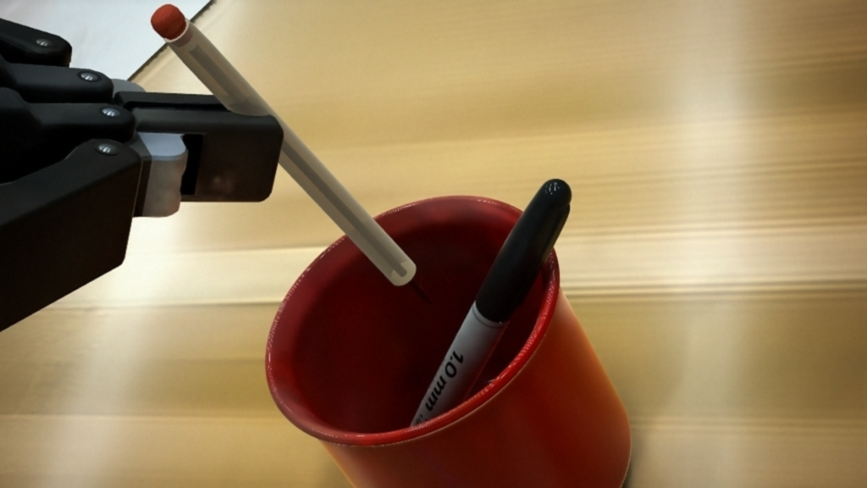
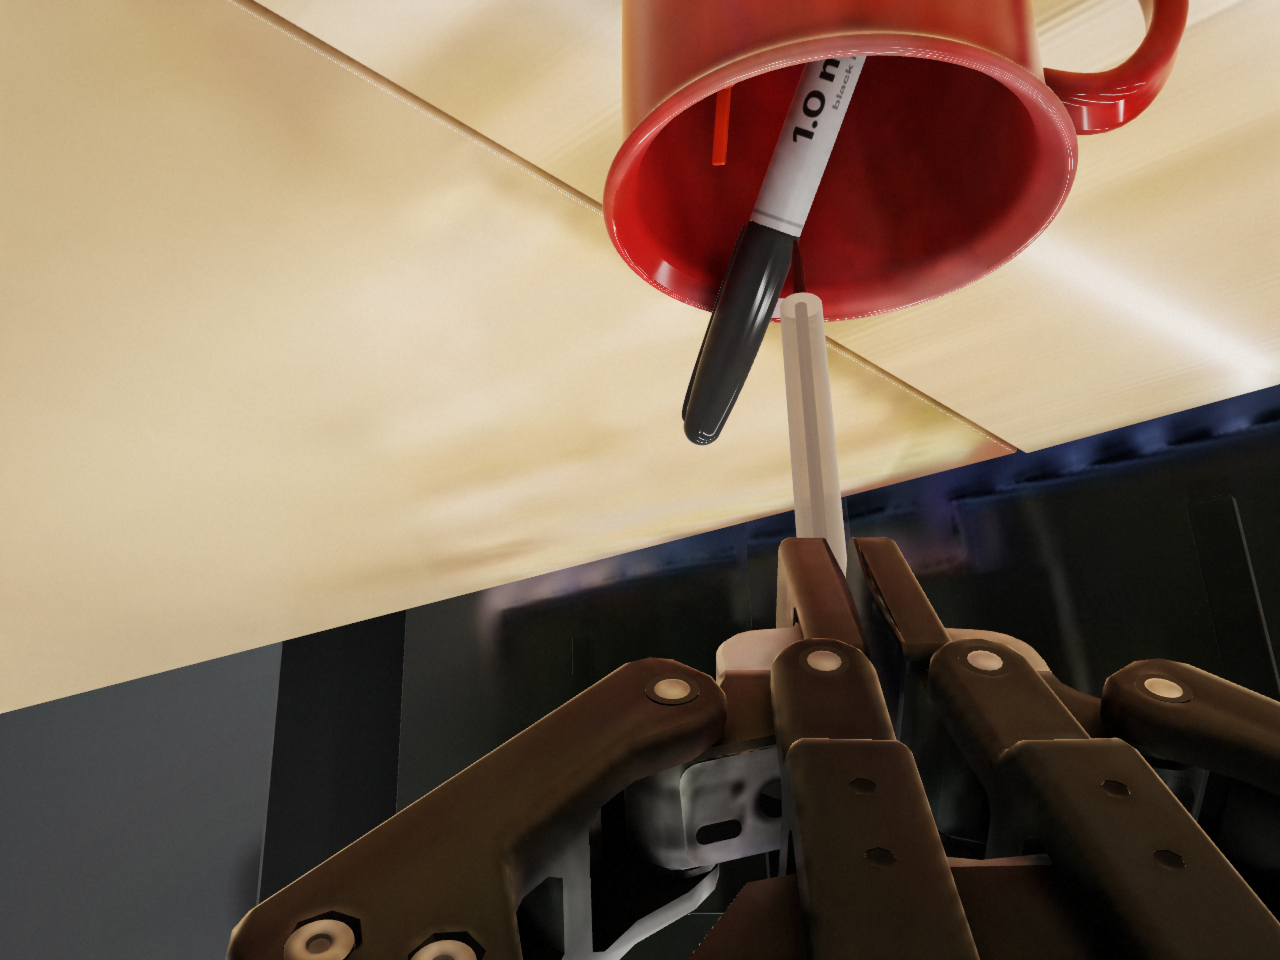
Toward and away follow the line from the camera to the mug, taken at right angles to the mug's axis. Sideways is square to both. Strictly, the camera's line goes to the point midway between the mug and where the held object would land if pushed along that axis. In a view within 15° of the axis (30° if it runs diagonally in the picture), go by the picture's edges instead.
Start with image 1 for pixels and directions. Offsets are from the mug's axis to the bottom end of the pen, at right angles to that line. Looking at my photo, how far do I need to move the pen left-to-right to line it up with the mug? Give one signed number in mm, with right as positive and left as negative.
-6.9 mm

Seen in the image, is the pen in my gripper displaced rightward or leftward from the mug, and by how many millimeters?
Rightward, 6.9 mm

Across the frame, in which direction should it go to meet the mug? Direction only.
left

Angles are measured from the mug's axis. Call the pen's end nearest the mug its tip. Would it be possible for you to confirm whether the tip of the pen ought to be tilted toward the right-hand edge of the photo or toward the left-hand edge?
It ought to be tilted toward the left-hand edge.

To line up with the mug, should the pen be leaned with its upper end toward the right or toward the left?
Its upper end should be leaned toward the right.

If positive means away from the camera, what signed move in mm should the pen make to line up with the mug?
+5.8 mm

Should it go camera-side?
No.
